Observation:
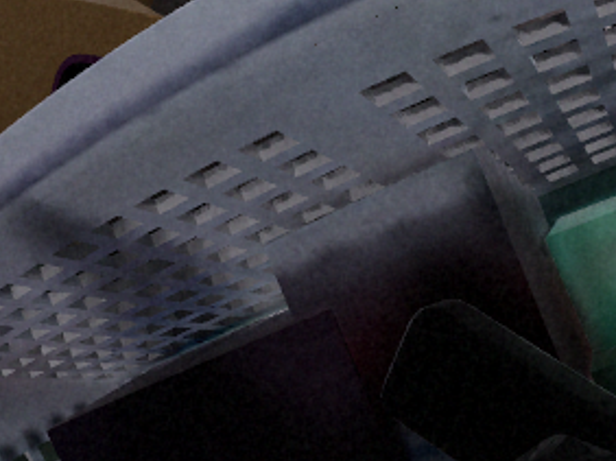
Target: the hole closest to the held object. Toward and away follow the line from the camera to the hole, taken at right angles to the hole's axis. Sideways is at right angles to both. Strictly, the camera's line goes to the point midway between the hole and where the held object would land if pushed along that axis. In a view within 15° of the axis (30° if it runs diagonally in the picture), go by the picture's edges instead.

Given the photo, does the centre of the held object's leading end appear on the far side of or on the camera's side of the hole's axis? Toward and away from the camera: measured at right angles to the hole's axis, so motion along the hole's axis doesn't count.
camera's side
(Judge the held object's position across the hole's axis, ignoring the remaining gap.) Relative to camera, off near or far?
Near
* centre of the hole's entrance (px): (78, 107)
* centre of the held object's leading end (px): (408, 347)
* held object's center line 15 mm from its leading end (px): (475, 392)
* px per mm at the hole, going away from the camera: 2.8
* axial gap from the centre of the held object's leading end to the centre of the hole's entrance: 118.8 mm
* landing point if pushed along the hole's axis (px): (75, 96)
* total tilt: 0°
